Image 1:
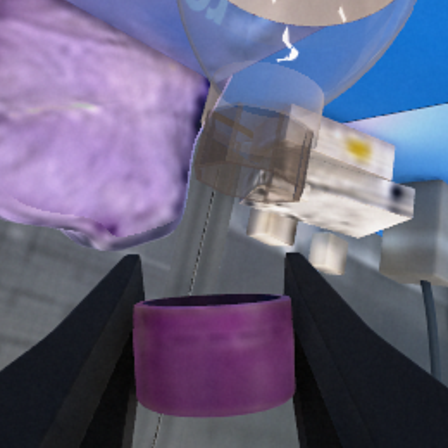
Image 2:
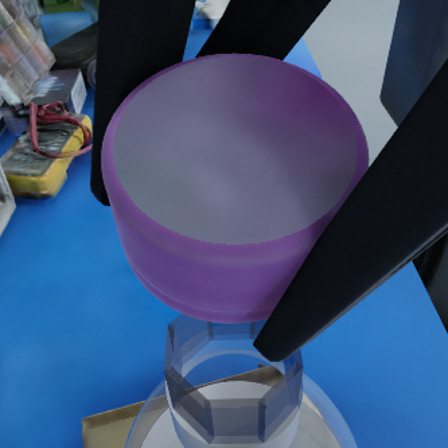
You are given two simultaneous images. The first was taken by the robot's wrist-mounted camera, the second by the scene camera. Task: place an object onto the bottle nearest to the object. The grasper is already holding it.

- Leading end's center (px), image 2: [229, 221]
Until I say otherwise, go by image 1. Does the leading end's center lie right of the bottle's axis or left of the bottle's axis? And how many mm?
Left, 2.1 mm
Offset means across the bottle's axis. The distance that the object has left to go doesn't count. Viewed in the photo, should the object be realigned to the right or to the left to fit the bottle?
Right
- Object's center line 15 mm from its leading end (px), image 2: [232, 151]
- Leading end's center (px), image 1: [212, 299]
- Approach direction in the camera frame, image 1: [0.23, -0.89, 0.41]
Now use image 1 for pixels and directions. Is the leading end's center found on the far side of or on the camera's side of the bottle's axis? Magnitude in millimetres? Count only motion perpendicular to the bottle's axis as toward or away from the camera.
Camera's side, 2.6 mm
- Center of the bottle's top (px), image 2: [231, 344]
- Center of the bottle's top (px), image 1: [247, 184]
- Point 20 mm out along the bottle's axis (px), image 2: [227, 262]
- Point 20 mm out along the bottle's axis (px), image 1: [227, 278]
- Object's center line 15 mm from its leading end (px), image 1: [215, 385]
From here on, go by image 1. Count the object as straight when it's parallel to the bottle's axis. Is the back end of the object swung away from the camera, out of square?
Yes
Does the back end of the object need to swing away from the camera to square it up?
No
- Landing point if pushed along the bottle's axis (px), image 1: [238, 178]
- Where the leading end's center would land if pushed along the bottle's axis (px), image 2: [233, 328]
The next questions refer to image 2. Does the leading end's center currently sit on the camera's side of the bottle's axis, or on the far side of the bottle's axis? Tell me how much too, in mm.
Far side, 3.3 mm
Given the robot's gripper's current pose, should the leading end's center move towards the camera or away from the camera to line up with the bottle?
Towards
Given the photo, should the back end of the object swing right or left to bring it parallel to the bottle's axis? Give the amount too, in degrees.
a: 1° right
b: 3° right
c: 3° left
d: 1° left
c
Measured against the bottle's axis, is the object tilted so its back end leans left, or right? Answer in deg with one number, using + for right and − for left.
3
